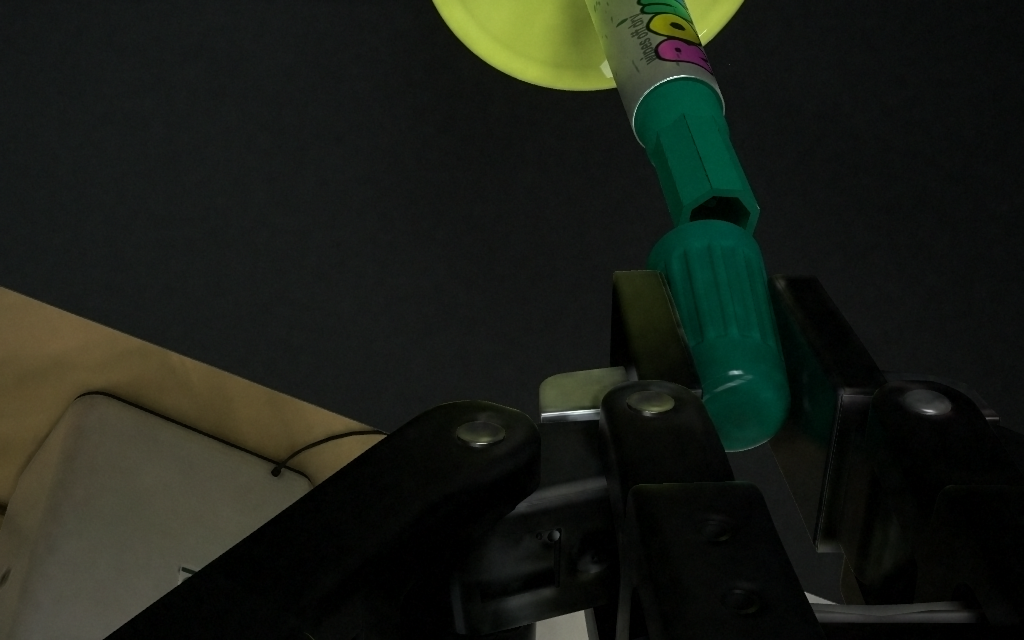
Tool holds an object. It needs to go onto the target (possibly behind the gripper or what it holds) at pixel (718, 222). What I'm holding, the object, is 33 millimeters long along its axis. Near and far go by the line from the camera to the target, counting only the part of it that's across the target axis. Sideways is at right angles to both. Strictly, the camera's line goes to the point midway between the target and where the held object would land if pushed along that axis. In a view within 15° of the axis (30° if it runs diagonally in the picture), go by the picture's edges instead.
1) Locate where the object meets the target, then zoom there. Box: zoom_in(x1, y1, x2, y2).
zoom_in(520, 130, 890, 500)
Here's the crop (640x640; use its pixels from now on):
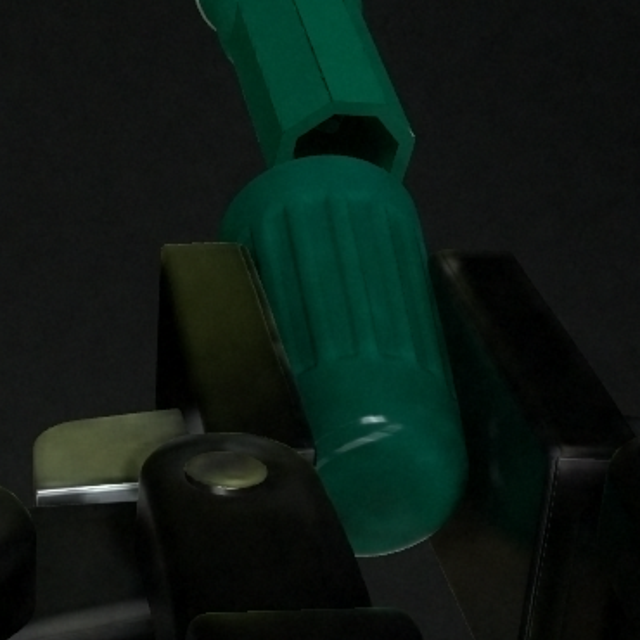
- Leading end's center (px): [315, 237]
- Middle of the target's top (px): [343, 159]
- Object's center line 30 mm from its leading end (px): [365, 474]
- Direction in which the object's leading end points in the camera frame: [0.00, -0.62, 0.78]
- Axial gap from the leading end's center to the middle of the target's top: 9.5 mm
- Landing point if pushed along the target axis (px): [293, 172]
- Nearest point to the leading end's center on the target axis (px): [367, 223]
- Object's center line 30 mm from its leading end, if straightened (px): [400, 483]
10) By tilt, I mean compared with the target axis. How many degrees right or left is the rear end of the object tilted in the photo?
4.2° left.
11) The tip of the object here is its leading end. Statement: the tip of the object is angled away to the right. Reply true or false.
true
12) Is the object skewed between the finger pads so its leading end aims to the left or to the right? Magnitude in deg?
Right, 1.4°
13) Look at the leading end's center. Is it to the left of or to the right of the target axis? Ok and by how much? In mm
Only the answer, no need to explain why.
Left, 4.5 mm
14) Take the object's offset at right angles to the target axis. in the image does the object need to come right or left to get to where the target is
right
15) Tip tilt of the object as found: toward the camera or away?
As found, the tip is tilted 3.9° away from the camera.
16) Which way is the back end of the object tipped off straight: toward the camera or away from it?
The back end is tipped toward the camera.
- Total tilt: 5.7°
